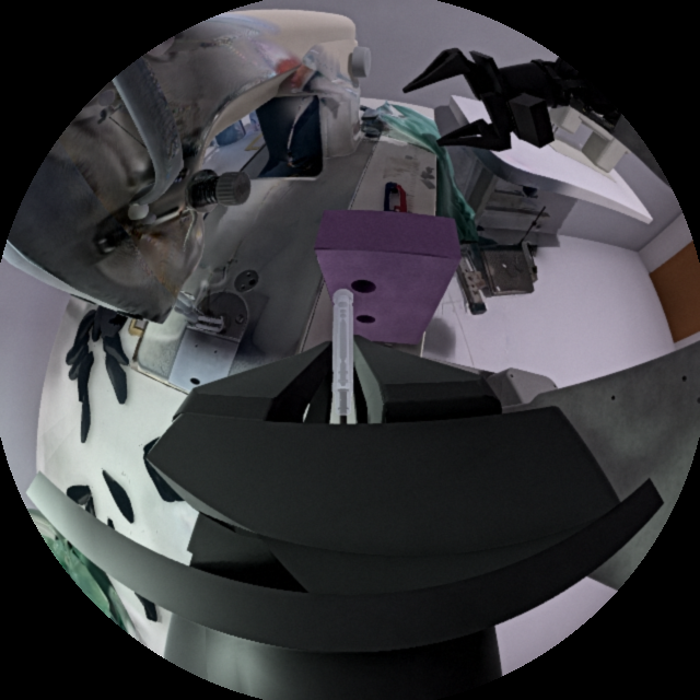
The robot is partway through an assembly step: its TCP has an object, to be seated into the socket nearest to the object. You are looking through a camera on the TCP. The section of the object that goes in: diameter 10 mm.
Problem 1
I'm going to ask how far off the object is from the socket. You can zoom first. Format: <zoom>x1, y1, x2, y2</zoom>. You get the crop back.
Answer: <zoom>280, 250, 390, 360</zoom>
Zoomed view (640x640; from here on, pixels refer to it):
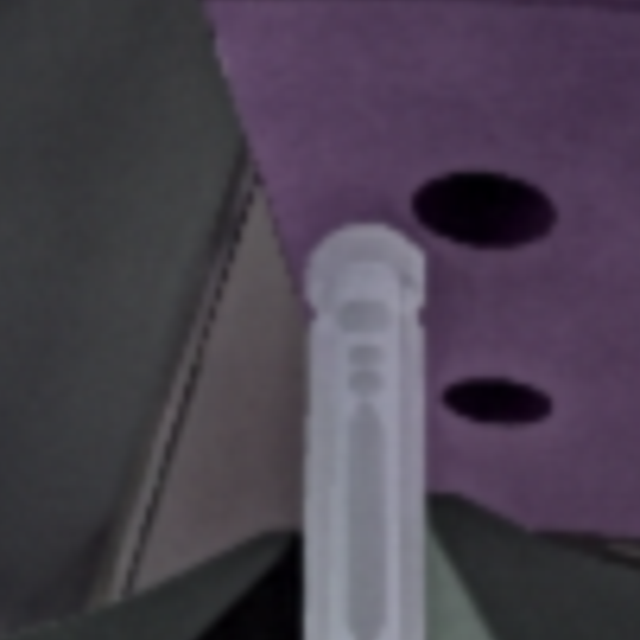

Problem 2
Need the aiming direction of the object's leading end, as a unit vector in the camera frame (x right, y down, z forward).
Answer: [-0.01, -0.95, 0.30]

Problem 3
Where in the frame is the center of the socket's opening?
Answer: (484, 211)

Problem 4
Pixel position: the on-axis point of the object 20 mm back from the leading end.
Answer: (365, 461)

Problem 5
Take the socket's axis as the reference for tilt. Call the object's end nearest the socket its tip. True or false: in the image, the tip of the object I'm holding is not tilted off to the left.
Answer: False

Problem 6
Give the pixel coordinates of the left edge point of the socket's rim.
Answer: (411, 202)

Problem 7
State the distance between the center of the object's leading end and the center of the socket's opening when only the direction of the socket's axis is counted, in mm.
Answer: 1.7

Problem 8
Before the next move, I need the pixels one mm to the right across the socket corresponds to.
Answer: 12.0

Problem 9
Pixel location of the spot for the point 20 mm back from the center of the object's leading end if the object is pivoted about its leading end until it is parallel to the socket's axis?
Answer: (335, 461)

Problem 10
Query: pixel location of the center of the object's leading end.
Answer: (366, 246)

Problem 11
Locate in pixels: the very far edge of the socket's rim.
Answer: (477, 247)

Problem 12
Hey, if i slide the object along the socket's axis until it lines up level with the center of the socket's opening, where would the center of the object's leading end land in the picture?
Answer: (369, 229)

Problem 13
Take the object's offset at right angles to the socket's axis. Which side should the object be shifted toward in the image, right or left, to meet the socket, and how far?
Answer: Right, 9.5 mm

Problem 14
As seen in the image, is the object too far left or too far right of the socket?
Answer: Too far left

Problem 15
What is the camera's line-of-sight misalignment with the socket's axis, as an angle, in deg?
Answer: 59

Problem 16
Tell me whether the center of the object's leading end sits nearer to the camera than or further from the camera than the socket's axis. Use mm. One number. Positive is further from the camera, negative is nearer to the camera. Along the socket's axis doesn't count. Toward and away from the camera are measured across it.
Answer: 5.4

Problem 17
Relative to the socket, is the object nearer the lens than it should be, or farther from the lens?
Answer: Farther
